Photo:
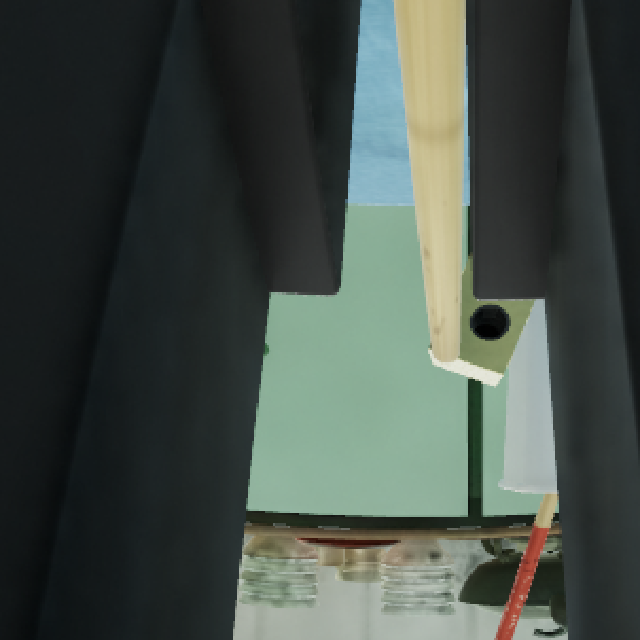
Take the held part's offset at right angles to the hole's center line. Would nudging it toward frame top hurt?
No
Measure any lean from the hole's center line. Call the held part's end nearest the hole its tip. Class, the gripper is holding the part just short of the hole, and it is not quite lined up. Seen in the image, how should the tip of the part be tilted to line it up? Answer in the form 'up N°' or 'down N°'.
up 16°
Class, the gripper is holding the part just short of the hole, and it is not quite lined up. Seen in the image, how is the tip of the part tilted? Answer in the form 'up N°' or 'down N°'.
down 16°
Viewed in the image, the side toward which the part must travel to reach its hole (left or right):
Right
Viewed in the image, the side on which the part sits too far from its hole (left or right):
Left
